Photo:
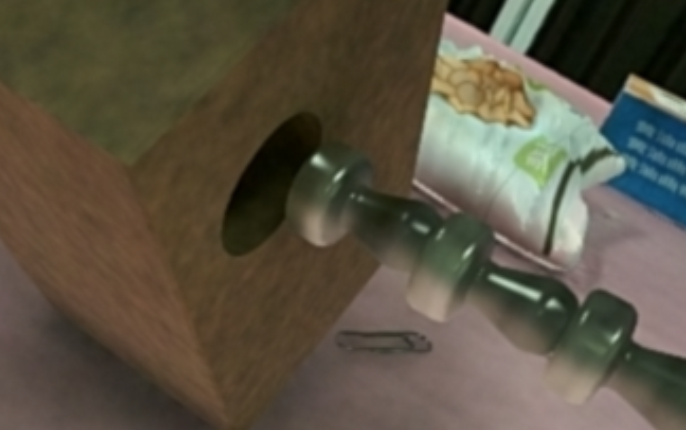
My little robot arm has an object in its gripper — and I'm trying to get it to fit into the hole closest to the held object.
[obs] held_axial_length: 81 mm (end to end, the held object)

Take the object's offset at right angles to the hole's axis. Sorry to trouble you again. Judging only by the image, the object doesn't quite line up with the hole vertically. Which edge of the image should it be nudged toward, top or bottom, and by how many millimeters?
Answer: Bottom, 2.4 mm

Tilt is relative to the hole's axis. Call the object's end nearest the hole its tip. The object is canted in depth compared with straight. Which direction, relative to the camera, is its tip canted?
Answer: Away from the camera

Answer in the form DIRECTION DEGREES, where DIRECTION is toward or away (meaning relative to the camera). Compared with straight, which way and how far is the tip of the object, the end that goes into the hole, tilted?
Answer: away 2.3

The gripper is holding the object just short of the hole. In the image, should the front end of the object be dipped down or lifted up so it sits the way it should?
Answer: up

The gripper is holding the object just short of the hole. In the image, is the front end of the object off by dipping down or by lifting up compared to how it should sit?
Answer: down

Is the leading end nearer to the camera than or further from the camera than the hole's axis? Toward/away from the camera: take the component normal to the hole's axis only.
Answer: further

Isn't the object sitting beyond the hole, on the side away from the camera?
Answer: Yes
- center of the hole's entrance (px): (273, 186)
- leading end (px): (311, 184)
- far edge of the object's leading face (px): (326, 194)
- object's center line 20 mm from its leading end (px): (463, 267)
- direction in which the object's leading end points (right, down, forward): [-0.82, -0.49, 0.28]
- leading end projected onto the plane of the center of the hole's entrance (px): (299, 176)
